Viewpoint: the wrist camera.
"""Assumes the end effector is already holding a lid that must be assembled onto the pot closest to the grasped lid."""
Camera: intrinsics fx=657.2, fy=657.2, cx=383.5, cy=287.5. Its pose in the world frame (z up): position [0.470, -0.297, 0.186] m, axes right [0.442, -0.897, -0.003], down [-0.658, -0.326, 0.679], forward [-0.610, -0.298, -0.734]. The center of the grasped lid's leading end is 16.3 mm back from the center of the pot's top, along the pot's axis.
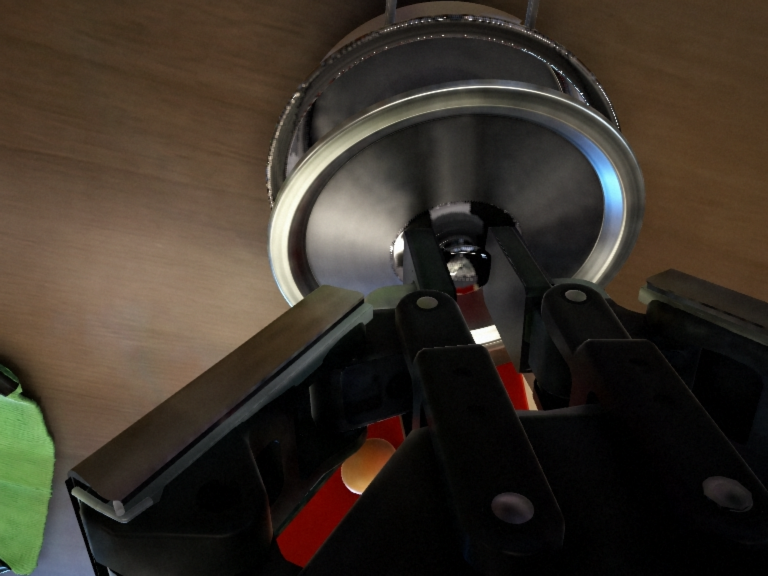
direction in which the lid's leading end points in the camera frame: [-0.08, -0.74, 0.66]
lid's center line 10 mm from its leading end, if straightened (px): (457, 265)
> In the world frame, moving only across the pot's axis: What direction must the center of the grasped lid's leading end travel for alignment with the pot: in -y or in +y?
+y
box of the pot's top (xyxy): [266, 14, 625, 318]
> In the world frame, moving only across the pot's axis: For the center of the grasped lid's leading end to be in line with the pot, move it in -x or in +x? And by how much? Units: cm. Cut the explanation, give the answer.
0.24 cm +x
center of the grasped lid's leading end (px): (454, 241)
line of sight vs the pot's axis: 35°
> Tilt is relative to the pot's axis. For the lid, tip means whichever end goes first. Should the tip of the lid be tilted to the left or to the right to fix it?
The tip should be tilted to the right.
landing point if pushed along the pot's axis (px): (450, 205)
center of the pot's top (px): (443, 194)
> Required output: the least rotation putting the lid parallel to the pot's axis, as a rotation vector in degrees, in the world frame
[-7, 3, 0]
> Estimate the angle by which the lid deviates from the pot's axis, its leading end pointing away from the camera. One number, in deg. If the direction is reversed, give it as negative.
-6
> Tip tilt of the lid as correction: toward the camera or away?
As correction, the tip should be tilted 6° away from the camera.
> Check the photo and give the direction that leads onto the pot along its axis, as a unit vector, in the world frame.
[0.00, 0.00, -1.00]
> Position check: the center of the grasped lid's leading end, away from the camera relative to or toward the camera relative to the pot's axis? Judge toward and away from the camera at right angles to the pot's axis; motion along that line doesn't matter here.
away
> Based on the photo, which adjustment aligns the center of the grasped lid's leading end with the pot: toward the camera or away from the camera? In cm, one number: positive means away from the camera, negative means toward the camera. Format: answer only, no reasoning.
-0.41
